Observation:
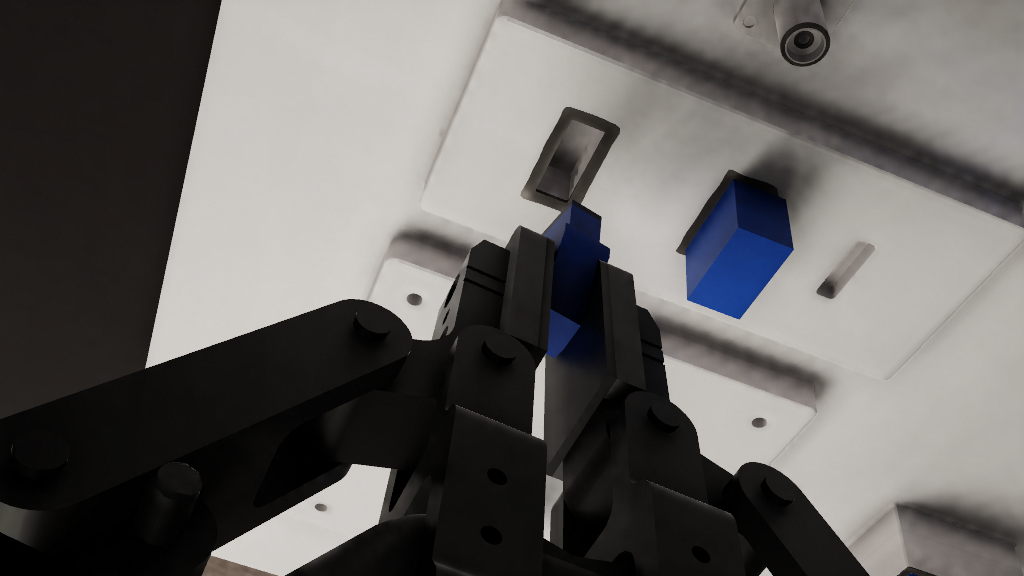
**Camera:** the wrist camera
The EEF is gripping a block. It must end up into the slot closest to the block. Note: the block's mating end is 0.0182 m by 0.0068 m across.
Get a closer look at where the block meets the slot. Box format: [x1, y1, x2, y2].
[370, 30, 690, 350]
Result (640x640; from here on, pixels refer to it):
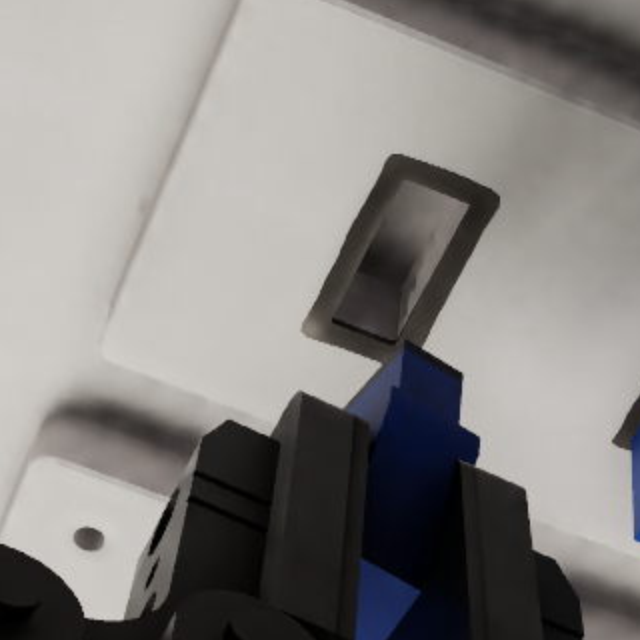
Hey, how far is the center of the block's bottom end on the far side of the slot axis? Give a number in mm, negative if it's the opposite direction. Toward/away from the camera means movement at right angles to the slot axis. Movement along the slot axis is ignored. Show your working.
Leading end at (380, 416), slot at (399, 265)
Gap along the axis ≈ 18.4 mm
Pushed straight in, it lands at (393, 304)
Its miss has a component of 39.8 px further from the camera
Scale that way ≈ 8.05 px/mm
Offset = 39.8 / 8.05 = 4.9 mm
Answer: +4.9
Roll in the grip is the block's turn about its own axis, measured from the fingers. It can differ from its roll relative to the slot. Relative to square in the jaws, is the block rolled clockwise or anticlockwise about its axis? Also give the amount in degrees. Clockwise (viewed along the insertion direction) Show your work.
Across its leading end, its midline runs from (351, 399) to (409, 432)
Square in the fingers, that would run from (348, 402) to (411, 429)
So it's rolled about 8° clockwise
Answer: 8° clockwise
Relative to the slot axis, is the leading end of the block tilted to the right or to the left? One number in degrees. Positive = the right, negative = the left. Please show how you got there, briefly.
Leading end at (380, 416)
10 mm back along its center line: (371, 483)
If it were straight, that would be at (372, 483)
The difference has a component of 1.4 px to the left
At about 10.78 px/mm, that's 1.4 / 10.78 = 0.1 mm
Its back end leans asin(0.1 / 10) = 1° that way, so its leading end points to the right
Answer: +1
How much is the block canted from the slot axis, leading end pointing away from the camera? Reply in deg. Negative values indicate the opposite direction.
0
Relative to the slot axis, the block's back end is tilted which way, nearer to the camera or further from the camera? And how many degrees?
0°
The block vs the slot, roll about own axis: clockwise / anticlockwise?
clockwise
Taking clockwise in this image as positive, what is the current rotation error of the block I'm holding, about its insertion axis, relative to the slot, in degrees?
+11°
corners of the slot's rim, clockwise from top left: (403, 177), (473, 204), (394, 347), (328, 322)
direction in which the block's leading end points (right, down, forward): [0.12, -0.66, 0.74]
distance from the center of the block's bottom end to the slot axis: 5.0 mm
